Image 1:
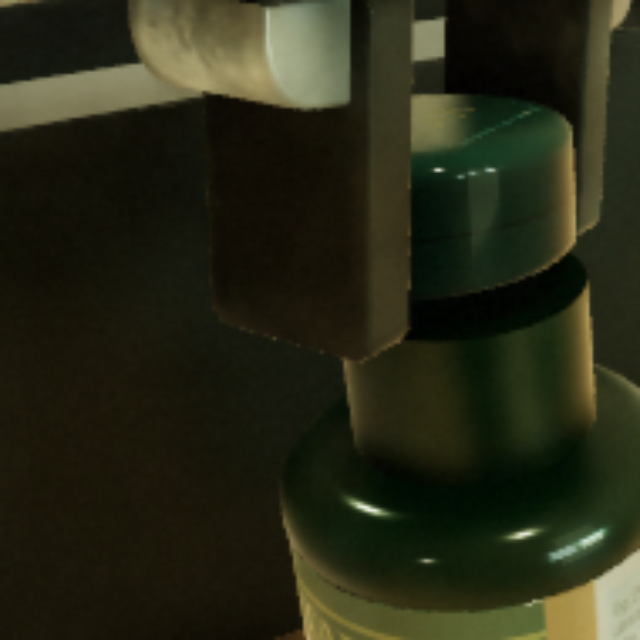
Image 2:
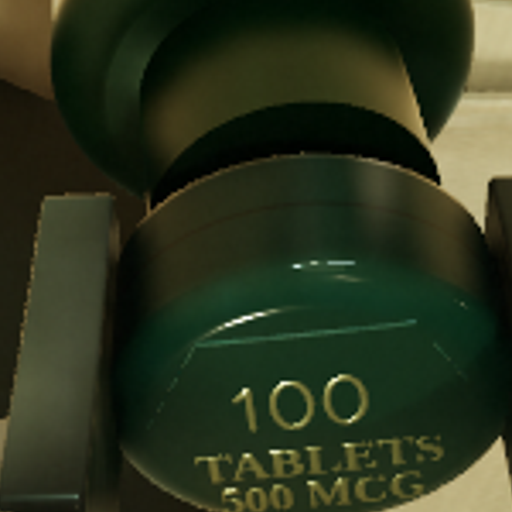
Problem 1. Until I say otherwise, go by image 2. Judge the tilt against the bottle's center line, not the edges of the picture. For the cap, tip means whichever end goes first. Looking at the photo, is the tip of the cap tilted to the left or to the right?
To the right.
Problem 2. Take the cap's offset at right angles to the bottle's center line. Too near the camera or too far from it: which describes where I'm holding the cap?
Too far from it.
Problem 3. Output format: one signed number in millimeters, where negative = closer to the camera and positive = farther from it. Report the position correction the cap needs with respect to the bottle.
-6.1
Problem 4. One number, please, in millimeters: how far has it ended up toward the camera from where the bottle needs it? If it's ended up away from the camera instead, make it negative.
-6.1 mm
